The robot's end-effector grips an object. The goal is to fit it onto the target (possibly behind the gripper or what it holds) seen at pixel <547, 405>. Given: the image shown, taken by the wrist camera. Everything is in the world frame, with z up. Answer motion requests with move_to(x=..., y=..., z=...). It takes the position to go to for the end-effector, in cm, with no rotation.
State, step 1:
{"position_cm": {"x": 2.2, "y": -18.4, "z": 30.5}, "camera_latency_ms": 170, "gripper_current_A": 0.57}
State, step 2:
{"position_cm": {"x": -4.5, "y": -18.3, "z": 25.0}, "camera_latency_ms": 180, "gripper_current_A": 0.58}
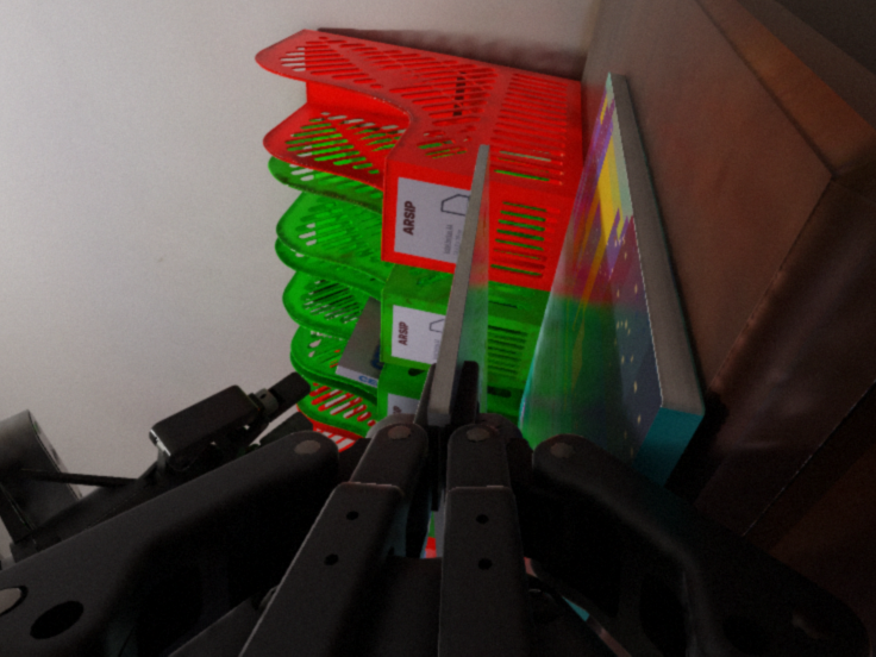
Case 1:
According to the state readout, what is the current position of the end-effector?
{"x": -4.5, "y": -18.3, "z": 25.0}
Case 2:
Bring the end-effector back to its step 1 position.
move_to(x=2.2, y=-18.4, z=30.5)
